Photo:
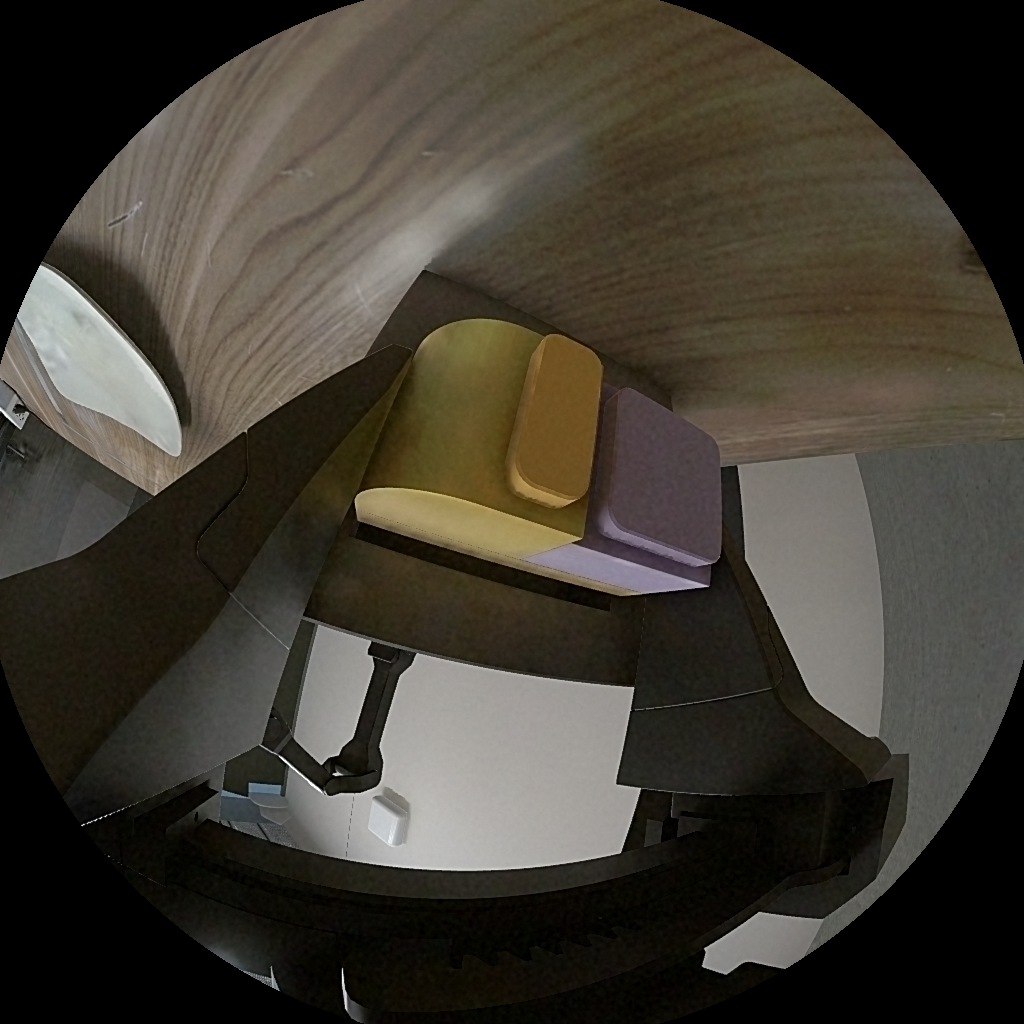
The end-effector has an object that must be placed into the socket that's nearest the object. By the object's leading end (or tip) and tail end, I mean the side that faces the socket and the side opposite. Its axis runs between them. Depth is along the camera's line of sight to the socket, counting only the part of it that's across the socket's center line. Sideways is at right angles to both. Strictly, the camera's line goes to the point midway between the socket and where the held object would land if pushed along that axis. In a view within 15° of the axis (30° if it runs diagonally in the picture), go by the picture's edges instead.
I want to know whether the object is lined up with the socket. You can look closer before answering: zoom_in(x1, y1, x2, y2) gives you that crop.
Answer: zoom_in(160, 260, 660, 760)
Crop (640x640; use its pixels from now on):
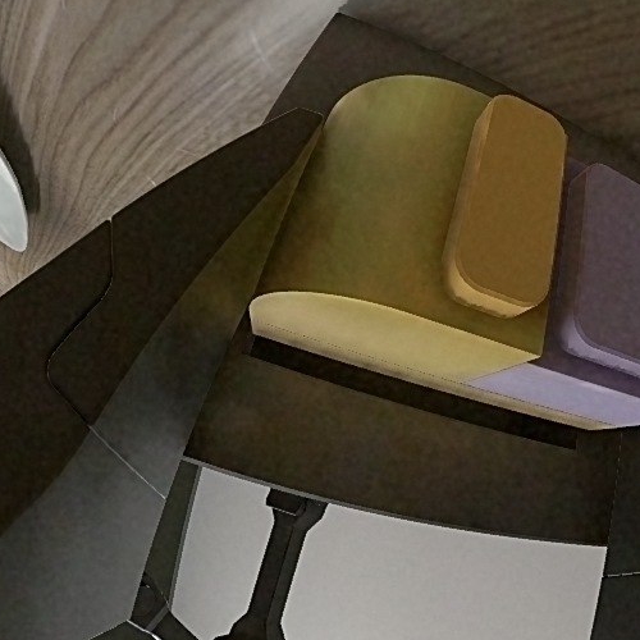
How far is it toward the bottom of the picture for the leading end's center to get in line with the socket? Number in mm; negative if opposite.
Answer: 1.7
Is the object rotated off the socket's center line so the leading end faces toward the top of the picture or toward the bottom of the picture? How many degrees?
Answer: up, 1°
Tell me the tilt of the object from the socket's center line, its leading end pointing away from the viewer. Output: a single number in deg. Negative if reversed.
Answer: 5
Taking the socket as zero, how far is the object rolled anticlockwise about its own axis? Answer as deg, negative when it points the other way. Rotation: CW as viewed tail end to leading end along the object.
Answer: 0
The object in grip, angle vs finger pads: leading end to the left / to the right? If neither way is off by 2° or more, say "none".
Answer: none
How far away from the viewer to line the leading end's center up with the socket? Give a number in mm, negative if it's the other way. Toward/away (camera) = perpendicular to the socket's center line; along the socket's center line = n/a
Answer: -2.4
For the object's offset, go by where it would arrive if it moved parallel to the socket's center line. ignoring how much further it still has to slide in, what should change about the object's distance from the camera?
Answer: make it closer
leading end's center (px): [457, 304]
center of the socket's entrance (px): [445, 324]
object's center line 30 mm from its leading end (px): [548, 237]
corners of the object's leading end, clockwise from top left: [315, 170], [605, 284], [589, 430], [253, 333]
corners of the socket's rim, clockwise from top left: [305, 188], [588, 304], [575, 450], [241, 353]
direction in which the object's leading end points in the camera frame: [-0.36, 0.24, 0.90]
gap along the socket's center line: 3.7 mm
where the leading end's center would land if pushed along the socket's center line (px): [449, 310]
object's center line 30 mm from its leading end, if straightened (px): [558, 227]
